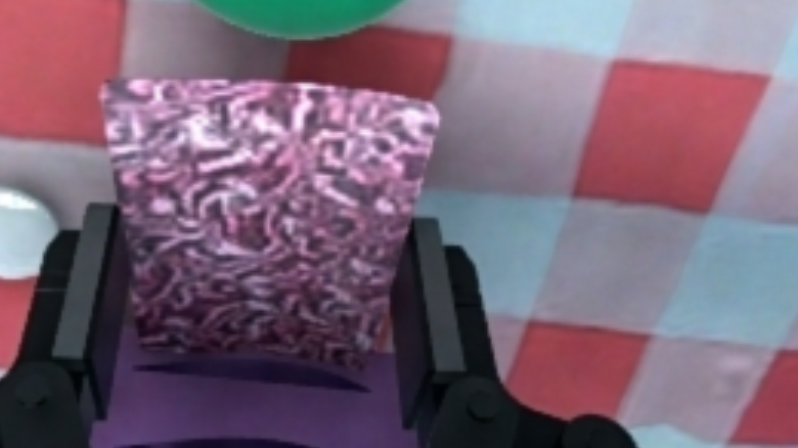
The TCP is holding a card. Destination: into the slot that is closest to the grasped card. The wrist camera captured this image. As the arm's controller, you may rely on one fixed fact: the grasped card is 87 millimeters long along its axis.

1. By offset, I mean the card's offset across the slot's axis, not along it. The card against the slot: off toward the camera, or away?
away
